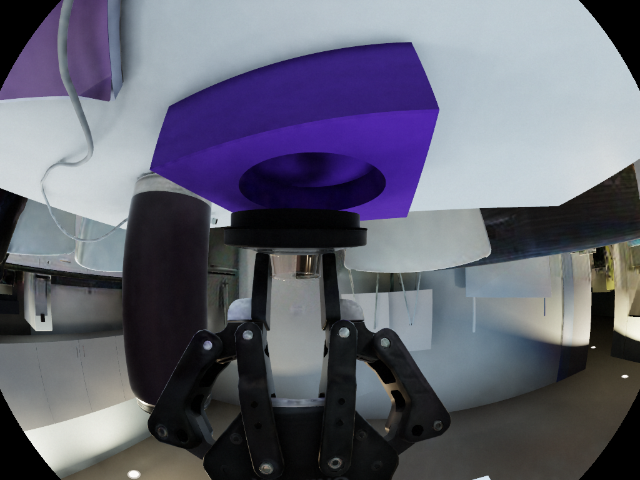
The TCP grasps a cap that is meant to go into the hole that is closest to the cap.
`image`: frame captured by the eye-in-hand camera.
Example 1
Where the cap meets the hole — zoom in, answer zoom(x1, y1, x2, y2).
zoom(170, 60, 460, 350)
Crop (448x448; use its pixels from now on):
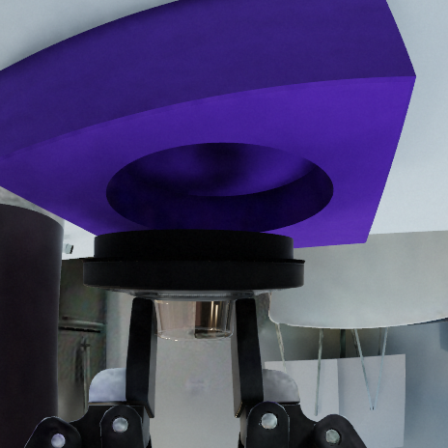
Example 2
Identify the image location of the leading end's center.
(193, 240)
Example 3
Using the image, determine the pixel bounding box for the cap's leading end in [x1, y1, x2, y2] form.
[94, 229, 293, 246]
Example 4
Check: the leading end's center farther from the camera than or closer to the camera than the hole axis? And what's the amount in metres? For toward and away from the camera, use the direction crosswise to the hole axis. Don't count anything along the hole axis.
0.000 m
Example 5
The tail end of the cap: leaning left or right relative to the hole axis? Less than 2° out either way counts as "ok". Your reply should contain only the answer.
ok
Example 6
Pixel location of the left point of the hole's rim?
(109, 204)
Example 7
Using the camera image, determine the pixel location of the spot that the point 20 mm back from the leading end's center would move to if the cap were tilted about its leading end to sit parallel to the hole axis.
(193, 296)
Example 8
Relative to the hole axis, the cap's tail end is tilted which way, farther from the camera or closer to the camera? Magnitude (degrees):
12° farther
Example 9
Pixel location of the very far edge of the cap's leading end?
(196, 246)
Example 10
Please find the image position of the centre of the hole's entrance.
(219, 201)
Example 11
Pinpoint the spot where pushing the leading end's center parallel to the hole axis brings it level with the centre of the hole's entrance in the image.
(194, 201)
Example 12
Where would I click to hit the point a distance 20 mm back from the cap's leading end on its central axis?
(193, 296)
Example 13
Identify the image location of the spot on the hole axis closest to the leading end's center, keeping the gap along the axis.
(220, 239)
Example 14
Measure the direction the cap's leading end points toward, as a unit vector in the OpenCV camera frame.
[0.01, -1.00, -0.02]
